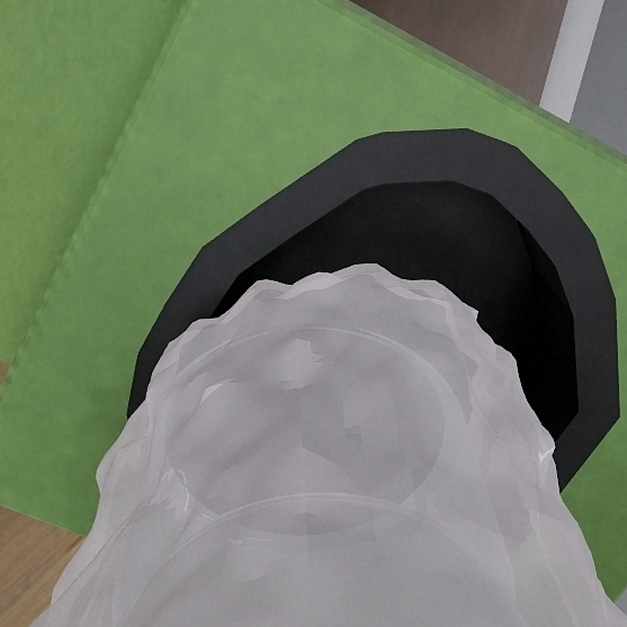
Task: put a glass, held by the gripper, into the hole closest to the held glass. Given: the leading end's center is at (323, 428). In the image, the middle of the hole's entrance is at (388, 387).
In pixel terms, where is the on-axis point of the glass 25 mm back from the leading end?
(338, 594)
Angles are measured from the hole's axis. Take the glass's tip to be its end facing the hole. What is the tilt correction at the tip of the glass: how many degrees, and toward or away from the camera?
6.9° away from the camera
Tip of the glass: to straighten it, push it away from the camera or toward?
Away
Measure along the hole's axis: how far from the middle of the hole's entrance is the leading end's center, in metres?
0.0046 m
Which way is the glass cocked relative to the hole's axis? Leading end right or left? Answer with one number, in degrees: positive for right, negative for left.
+1.3
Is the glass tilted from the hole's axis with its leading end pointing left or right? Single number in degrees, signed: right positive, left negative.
+1.3
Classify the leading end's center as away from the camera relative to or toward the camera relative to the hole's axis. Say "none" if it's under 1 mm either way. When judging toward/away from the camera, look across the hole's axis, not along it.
away
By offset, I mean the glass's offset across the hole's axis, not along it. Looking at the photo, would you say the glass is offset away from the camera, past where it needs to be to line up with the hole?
Yes
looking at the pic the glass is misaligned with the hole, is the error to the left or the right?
to the left
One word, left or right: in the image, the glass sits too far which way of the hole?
left
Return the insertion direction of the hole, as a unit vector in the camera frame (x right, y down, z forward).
[-0.04, -0.33, 0.94]
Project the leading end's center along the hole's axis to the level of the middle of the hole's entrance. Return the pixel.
(321, 408)
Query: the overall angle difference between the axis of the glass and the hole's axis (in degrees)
7.0 degrees
